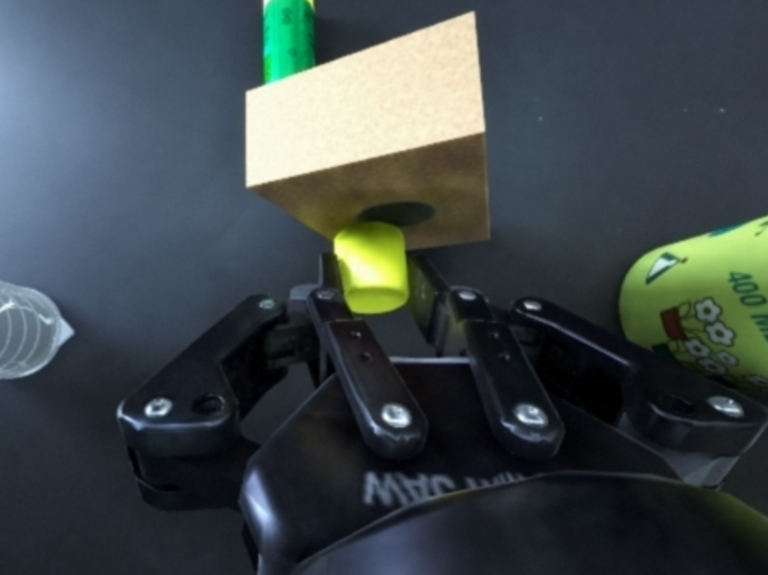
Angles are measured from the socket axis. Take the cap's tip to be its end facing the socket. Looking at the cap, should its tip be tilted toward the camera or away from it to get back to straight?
toward
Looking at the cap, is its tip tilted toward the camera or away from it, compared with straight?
away
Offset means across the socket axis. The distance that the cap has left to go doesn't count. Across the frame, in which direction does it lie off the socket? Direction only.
left
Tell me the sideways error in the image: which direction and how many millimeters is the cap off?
Left, 12 mm
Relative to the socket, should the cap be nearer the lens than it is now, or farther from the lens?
Nearer
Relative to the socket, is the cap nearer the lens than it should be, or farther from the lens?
Farther
